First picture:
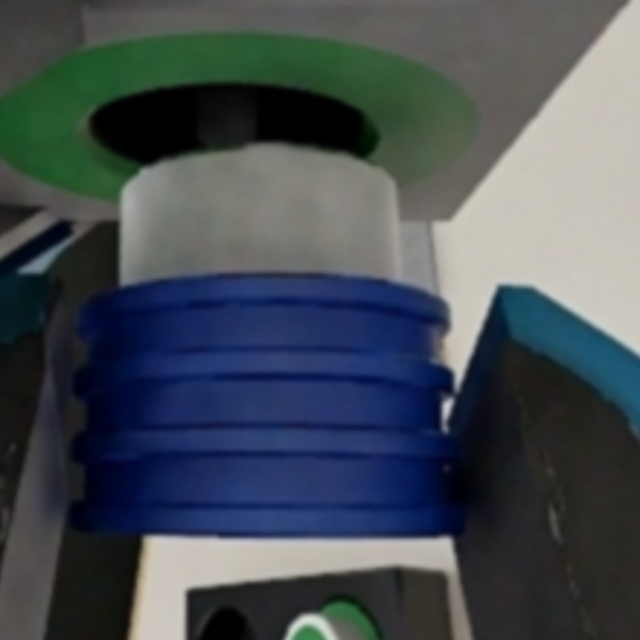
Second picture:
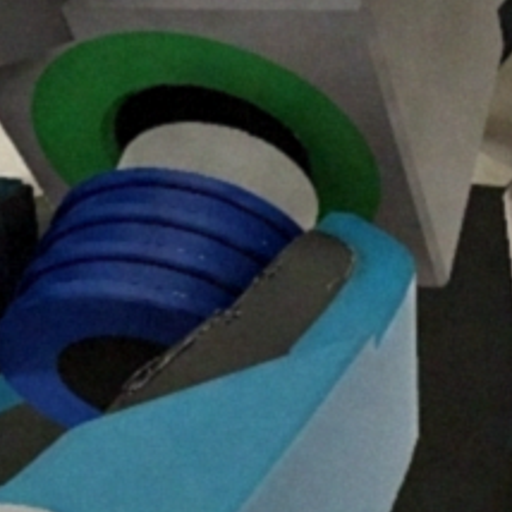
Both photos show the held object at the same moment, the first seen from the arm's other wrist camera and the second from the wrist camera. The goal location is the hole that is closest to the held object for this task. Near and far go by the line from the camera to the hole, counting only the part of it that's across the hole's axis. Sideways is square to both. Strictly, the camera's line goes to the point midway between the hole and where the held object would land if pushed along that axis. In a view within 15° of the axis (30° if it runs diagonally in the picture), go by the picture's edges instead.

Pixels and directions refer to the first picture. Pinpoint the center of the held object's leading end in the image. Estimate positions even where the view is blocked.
(256,189)
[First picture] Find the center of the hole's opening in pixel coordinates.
(223,142)
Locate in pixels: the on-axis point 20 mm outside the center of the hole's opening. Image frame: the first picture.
(223,306)
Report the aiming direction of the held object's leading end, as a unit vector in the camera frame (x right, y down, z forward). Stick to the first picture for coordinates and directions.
[0.01, -0.97, 0.25]
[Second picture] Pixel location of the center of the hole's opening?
(209,160)
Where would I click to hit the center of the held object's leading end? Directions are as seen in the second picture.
(222,187)
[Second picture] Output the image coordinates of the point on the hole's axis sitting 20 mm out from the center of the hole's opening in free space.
(170,251)
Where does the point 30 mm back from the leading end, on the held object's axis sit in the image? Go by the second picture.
(163,333)
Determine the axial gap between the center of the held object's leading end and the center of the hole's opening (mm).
5.8 mm
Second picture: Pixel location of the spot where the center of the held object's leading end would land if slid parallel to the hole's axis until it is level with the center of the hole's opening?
(232,162)
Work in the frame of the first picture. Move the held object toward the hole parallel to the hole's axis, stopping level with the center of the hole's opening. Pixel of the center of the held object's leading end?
(256,143)
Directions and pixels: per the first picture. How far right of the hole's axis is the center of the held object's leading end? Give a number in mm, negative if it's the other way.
3.9
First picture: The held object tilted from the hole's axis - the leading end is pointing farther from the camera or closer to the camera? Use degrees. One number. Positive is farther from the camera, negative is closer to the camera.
1
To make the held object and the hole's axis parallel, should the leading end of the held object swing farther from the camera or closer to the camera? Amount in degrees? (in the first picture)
Closer, 1°
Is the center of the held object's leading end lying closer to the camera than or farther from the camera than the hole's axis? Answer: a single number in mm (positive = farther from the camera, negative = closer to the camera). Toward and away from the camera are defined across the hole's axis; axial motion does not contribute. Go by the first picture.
0.4
